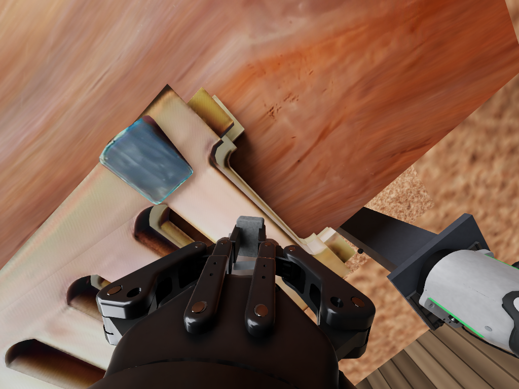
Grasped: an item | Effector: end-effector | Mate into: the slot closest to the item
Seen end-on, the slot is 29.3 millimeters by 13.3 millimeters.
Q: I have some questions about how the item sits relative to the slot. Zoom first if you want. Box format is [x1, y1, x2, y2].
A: [200, 190, 300, 290]
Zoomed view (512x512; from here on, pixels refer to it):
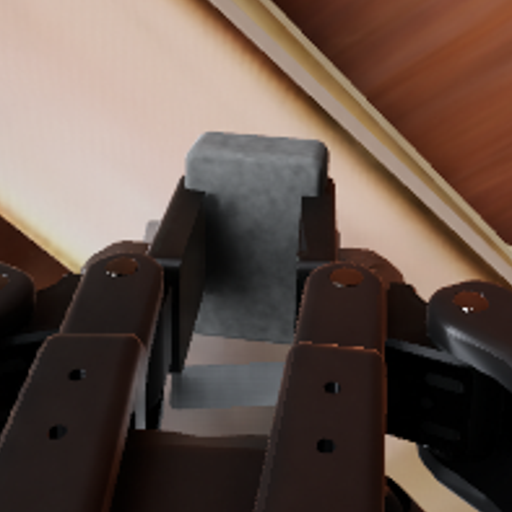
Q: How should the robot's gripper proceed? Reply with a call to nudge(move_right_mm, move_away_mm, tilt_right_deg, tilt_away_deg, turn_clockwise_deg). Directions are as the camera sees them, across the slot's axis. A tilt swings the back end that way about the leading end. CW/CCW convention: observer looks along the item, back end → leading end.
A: nudge(-2.4, -6.6, 0, 1, -13)
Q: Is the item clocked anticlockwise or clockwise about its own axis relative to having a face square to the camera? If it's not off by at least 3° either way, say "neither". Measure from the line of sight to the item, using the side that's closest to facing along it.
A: Clockwise
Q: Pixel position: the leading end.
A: (254, 326)
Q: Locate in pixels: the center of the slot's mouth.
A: (242, 384)
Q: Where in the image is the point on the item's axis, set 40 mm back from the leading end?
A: (258, 152)
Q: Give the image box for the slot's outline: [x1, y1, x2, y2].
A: [168, 360, 315, 410]
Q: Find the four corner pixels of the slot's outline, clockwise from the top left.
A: (172, 366), (308, 360), (315, 403), (168, 410)
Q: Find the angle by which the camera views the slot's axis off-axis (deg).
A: 52°
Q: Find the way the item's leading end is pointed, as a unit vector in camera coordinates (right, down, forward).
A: [-0.03, 0.97, 0.23]
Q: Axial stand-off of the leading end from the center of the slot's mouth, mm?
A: 9 mm
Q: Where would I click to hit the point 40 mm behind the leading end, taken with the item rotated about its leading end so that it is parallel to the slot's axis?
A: (257, 151)
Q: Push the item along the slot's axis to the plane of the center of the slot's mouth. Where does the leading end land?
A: (253, 363)
